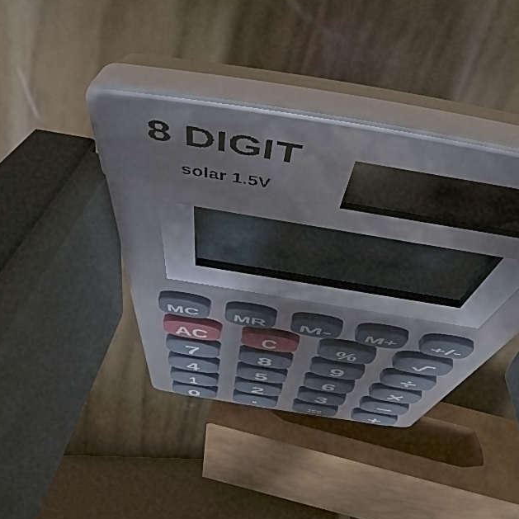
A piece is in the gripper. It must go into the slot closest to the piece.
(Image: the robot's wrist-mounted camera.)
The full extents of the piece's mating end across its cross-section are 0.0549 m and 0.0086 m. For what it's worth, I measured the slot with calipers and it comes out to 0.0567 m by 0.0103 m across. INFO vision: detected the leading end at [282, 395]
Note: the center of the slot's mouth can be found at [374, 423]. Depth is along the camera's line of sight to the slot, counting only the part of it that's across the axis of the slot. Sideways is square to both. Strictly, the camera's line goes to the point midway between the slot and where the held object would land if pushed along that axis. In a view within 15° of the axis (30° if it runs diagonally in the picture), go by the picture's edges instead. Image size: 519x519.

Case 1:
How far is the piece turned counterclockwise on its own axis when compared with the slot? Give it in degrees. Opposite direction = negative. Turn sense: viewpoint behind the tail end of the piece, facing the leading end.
6
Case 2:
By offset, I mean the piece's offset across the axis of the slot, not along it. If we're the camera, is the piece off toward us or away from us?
toward us
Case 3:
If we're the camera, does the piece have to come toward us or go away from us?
away from us
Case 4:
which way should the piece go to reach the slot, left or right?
right
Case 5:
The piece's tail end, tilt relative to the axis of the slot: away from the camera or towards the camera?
Towards
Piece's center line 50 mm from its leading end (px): [322, 290]
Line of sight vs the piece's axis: 17°
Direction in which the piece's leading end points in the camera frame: [-0.13, 0.63, 0.76]
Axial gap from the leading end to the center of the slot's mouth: 23.6 mm
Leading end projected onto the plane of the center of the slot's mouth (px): [269, 434]
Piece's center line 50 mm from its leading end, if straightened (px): [325, 261]
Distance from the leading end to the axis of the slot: 27.3 mm
